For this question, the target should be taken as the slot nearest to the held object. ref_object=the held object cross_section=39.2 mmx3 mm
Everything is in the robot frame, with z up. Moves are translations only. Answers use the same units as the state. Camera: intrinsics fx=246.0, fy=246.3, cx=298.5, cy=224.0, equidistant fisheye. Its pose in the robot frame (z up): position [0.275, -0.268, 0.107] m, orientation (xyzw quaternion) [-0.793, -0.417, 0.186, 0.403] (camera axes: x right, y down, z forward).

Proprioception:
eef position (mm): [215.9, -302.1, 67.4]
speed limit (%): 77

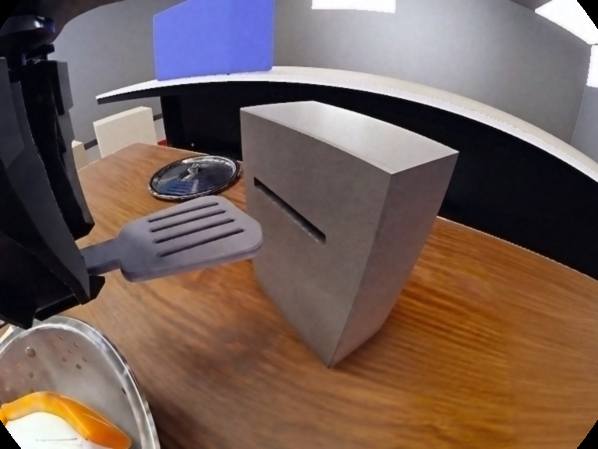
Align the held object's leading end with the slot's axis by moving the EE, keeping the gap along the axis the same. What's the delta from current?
[5.5, 0.0, 2.4]
